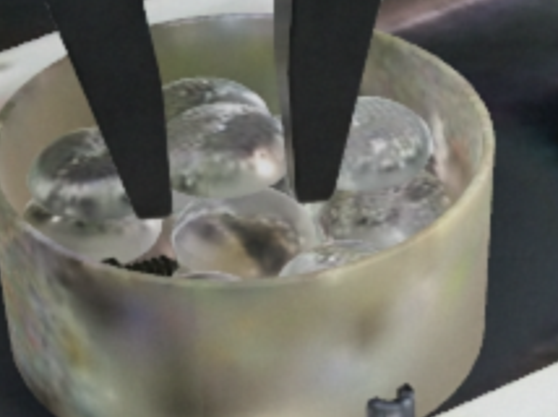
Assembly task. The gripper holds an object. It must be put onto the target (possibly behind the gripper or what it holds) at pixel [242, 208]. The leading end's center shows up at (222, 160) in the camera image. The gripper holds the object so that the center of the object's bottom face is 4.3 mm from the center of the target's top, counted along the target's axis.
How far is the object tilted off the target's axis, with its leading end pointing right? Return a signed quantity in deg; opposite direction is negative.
1
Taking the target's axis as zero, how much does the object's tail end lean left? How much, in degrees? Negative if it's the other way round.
1
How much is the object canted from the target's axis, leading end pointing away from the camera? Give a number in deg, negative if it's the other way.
0
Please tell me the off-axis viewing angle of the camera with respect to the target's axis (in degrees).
57
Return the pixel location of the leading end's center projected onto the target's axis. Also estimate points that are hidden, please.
(240, 175)
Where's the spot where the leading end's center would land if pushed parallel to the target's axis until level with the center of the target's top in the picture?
(224, 193)
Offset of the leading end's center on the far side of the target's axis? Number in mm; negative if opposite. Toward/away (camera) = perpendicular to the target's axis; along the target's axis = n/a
3.2
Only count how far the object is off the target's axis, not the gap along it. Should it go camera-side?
Yes.
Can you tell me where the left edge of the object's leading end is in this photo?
(150, 164)
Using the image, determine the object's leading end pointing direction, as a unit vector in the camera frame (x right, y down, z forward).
[0.04, 0.83, 0.55]
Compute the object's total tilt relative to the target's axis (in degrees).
1
